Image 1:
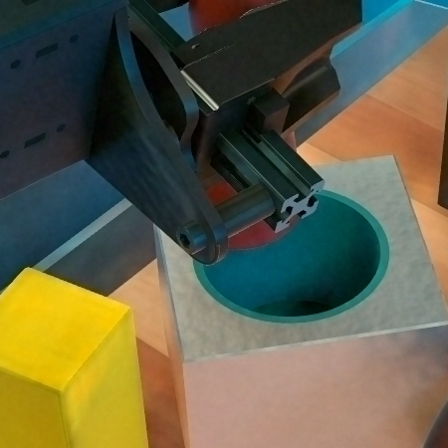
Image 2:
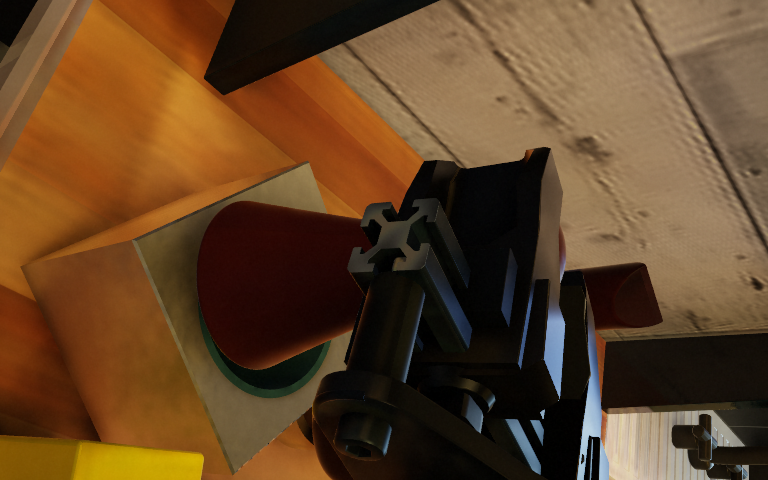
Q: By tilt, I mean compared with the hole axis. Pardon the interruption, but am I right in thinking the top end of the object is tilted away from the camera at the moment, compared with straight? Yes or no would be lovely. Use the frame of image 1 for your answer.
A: No
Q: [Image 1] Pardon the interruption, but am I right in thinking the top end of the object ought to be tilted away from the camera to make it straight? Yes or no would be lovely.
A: Yes
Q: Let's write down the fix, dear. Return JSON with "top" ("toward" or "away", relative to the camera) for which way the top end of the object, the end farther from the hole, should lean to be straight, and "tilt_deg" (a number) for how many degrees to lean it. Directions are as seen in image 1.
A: {"top": "away", "tilt_deg": 3}
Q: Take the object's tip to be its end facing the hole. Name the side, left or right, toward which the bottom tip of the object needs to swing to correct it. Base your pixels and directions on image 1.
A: right
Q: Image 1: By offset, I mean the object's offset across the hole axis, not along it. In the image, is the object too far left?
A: Yes
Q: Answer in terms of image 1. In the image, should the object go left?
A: No
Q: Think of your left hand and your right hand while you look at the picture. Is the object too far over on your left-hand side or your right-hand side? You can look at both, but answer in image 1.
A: It's too far over on the left-hand side.
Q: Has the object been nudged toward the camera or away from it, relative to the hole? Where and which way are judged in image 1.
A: Away from it
